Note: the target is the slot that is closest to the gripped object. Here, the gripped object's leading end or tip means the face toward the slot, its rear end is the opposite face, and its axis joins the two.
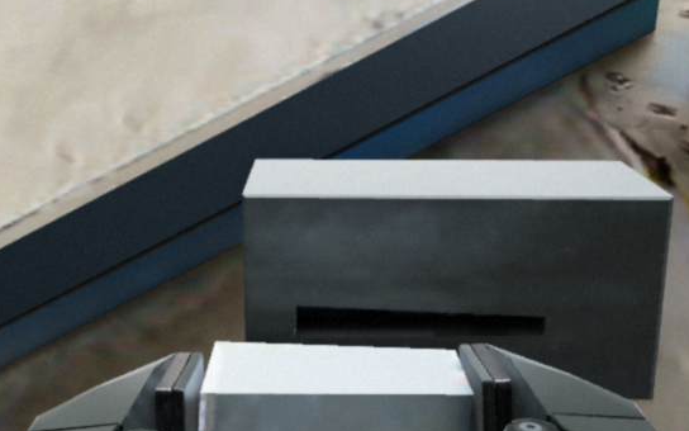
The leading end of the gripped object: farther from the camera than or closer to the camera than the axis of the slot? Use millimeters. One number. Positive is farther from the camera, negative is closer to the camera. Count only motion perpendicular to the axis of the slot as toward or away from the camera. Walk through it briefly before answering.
Leading end at [334, 347], slot at [419, 320]
Gap along the axis ≈ 14.5 mm
Pushed straight in, it lands at [334, 317]
Its miss has a component of 14.1 px closer to the camera
Scale that way ≈ 4.34 px/mm
Offset = 14.1 / 4.34 = 3.2 mm
Answer: -3.2
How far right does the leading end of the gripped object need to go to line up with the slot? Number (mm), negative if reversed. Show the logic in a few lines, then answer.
Leading end at [334, 347], slot at [419, 320]
Gap along the axis ≈ 14.5 mm
Pushed straight in, it lands at [334, 317]
Its miss has a component of 83.9 px left
Scale that way ≈ 4.67 px/mm
Offset = 83.9 / 4.67 = 18.0 mm
Answer: 18.0
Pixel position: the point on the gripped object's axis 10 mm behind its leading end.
[334, 371]
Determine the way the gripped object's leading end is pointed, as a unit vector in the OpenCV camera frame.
[0.05, -0.23, 0.97]
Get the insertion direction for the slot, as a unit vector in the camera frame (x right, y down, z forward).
[0.03, -0.23, 0.97]
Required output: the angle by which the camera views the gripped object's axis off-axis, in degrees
26
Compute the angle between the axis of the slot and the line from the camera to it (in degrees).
25
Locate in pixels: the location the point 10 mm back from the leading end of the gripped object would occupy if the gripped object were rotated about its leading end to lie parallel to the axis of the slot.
[334, 371]
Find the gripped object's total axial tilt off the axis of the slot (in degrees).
1
